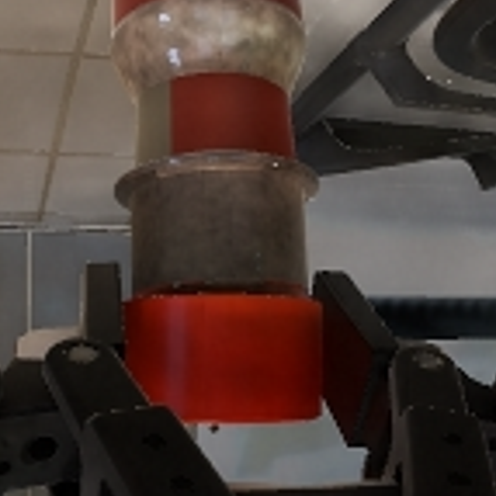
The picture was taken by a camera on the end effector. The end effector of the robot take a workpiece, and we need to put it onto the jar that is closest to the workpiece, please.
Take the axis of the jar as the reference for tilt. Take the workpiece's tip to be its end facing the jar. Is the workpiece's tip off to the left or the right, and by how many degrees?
The right, 2°
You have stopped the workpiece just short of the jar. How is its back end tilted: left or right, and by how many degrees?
Left, 2°
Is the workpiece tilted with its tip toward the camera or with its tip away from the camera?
It's tilted 4° with its tip toward the camera.
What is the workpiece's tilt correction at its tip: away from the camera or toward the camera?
The tip needs 4° away from the camera.
